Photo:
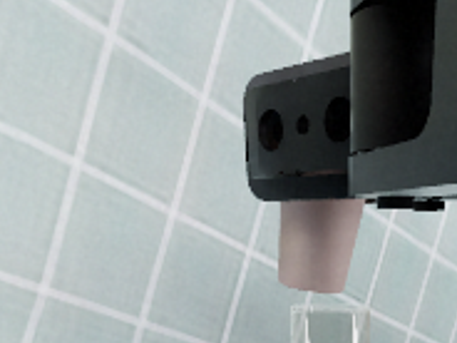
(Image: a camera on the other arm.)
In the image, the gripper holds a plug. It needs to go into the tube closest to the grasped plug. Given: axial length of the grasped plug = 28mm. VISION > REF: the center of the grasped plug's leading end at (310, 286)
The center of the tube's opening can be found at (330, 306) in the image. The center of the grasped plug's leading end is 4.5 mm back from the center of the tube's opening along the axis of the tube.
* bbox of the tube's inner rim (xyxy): [295, 304, 365, 308]
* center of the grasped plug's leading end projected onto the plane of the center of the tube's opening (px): (310, 306)
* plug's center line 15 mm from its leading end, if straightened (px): (310, 217)
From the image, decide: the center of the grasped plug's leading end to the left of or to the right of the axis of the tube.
left
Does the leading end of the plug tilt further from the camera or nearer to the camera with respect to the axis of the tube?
further
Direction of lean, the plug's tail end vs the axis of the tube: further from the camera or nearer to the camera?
nearer
